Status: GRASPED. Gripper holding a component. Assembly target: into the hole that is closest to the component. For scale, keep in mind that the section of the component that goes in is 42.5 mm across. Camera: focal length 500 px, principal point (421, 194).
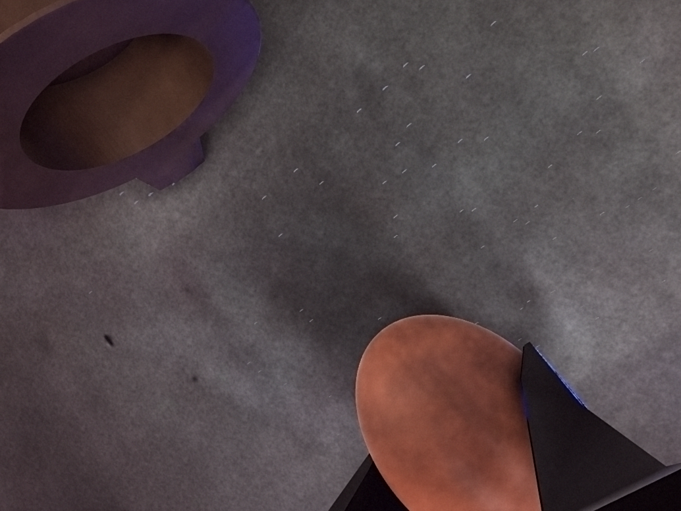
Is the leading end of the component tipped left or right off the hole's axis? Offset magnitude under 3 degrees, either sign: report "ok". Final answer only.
Left
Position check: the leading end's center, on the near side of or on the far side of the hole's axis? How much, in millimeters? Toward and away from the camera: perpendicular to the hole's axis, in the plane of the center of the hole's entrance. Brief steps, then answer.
Leading end at (374, 337), hole at (129, 106)
Gap along the axis ≈ 77.1 mm
Pushed straight in, it lands at (172, 96)
Its miss has a component of 15.1 px to the far side
Scale that way ≈ 2.26 px/mm
Offset = 15.1 / 2.26 = 6.7 mm
So: Far side, 6.7 mm
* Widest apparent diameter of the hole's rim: 211 px
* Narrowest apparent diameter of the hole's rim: 108 px
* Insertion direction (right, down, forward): [-0.65, -0.75, 0.07]
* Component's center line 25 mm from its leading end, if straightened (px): (443, 420)
